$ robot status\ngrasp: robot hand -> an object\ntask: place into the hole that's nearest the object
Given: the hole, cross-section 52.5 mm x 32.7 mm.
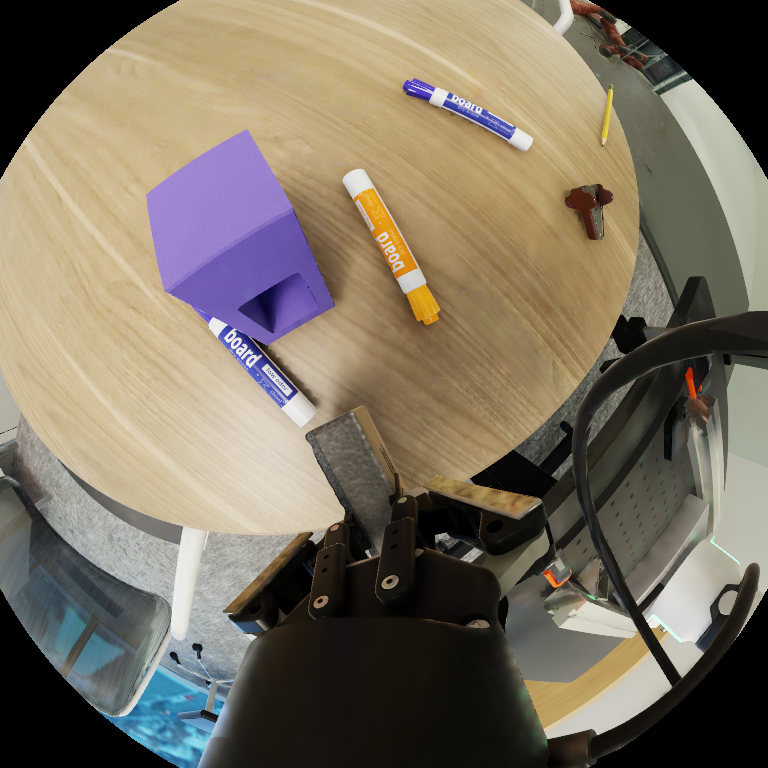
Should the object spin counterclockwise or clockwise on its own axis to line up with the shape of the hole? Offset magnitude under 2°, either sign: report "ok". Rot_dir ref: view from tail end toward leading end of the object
Clockwise
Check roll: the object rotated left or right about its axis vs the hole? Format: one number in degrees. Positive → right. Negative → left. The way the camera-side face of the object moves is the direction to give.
-5.3
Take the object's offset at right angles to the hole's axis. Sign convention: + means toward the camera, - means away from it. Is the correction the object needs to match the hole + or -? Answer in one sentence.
The correction is +.
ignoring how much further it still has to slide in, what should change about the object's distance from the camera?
make it closer
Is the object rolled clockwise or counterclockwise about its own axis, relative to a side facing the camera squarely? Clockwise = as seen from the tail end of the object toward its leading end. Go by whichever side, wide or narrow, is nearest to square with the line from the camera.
Counterclockwise
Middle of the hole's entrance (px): [284, 307]
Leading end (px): [337, 417]
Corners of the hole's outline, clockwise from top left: [235, 309], [299, 270], [320, 307], [273, 334]
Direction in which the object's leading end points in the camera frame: [-0.44, -0.90, 0.03]
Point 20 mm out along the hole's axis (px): [300, 340]
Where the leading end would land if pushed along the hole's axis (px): [290, 329]
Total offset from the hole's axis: 0.0347 m
